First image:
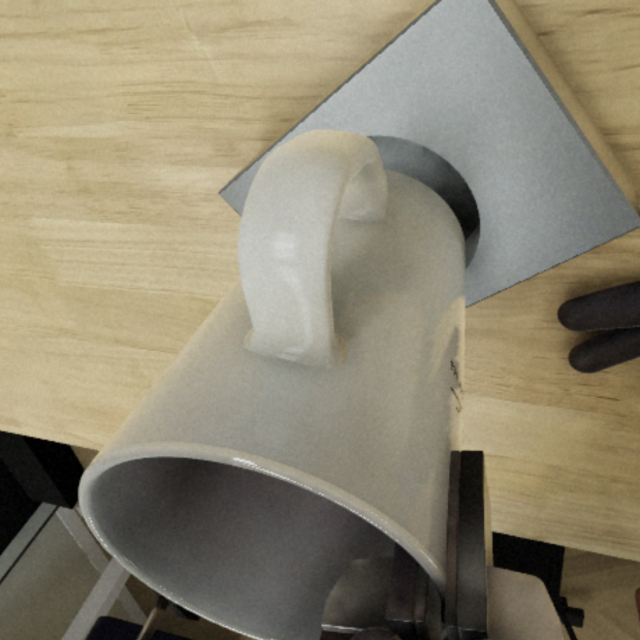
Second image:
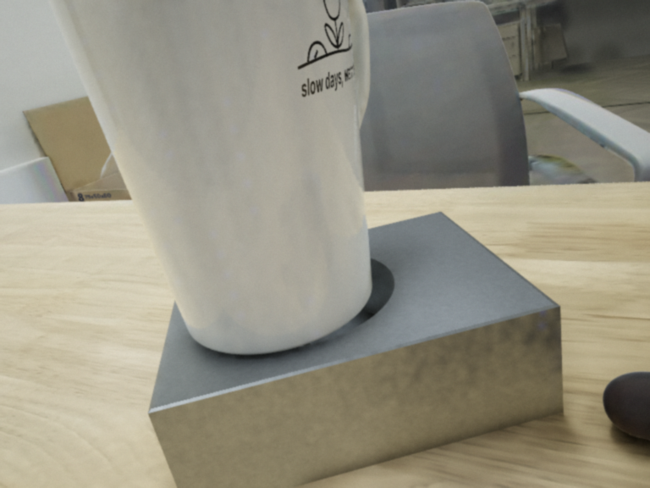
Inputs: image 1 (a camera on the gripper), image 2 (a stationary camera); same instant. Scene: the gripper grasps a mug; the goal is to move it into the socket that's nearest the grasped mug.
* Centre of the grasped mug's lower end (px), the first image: (378, 244)
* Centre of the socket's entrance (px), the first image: (384, 225)
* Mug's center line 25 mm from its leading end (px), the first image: (364, 282)
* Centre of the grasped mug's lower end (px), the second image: (280, 301)
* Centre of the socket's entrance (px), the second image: (298, 294)
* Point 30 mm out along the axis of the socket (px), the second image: (281, 221)
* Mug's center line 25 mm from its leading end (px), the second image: (265, 240)
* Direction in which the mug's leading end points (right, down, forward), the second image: [0.18, 0.90, 0.40]
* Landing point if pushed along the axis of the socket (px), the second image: (281, 304)
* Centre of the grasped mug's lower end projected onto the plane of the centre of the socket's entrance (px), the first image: (379, 242)
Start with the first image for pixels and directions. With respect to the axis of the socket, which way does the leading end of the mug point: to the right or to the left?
Left
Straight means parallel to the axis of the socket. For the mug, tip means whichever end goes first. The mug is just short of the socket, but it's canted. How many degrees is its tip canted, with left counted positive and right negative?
+2°
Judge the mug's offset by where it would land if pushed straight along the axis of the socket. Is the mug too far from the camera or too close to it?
Too far from the camera, by 8.6 mm.
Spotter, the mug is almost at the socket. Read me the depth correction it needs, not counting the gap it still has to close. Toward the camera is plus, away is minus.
+8.6 mm
